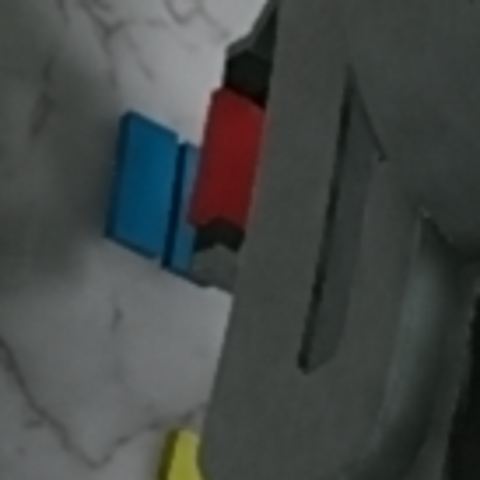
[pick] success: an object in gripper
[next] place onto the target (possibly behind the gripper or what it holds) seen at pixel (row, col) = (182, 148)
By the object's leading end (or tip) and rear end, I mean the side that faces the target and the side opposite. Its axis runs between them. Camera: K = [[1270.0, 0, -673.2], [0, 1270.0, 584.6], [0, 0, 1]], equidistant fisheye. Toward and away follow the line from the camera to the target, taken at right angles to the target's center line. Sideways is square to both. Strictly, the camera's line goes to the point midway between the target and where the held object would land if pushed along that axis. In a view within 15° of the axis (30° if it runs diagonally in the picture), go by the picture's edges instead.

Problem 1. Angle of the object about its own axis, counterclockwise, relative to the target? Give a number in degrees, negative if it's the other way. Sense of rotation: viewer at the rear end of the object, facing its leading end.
-3
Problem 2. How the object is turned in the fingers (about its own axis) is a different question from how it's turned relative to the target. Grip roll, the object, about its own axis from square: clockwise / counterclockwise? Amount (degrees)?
Clockwise, 2 degrees
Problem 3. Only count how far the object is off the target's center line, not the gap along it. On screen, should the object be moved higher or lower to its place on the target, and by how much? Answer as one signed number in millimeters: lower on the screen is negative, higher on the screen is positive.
+4.1 mm
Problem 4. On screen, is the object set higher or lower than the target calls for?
lower
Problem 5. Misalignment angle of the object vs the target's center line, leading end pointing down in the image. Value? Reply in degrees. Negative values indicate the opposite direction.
-4
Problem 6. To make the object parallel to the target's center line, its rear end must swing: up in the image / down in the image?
Up
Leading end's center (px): (222, 170)
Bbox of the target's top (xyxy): [113, 107, 180, 258]
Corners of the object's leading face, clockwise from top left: (211, 89), (259, 119), (231, 252), (183, 224)
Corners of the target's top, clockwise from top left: (131, 107), (180, 132), (163, 258), (113, 234)
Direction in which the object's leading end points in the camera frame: [0.03, -0.15, 0.99]
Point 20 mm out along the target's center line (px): (184, 168)
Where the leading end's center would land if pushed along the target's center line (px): (152, 195)
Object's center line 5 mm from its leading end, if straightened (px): (232, 166)
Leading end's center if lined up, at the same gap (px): (217, 156)
